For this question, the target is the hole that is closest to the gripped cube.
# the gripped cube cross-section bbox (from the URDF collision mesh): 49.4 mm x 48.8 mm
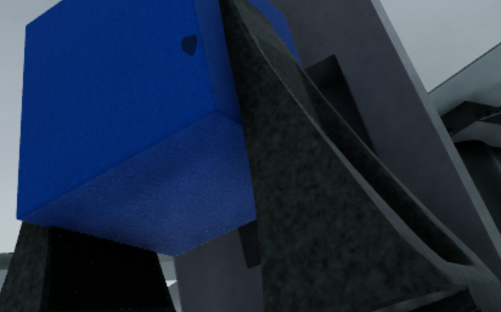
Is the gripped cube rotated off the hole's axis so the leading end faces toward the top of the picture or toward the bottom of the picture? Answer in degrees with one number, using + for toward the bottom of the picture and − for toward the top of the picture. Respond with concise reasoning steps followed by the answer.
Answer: Leading end at (233, 130)
30 mm back along its center line: (160, 91)
If it were straight, that would be at (164, 96)
The difference has a component of 3.3 px toward the top of the picture
At about 4.45 px/mm, that's 3.3 / 4.45 = 0.7 mm
Its tail end leans asin(0.7 / 30) = 1° that way, so its leading end points toward the bottom of the picture
Final answer: 1

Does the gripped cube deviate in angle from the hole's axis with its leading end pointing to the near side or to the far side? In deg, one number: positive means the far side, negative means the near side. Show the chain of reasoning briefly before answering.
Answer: If it were straight, the gripped cube would be seen about 36° from end-on
It's seen about 39° from end-on
Its tail end leans 39 - 36 = 3° to the far side, so its leading end points to the near side
Final answer: -3

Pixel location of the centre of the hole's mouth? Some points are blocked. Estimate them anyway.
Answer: (293, 156)

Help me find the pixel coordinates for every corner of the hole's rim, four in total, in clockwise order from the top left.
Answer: (211, 119), (334, 53), (398, 205), (247, 269)

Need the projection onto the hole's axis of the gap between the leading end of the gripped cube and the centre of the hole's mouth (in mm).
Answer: 34.5 mm

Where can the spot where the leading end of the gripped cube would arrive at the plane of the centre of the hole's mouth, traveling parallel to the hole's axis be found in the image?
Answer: (292, 158)

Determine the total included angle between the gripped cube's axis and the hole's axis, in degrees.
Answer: 4 degrees
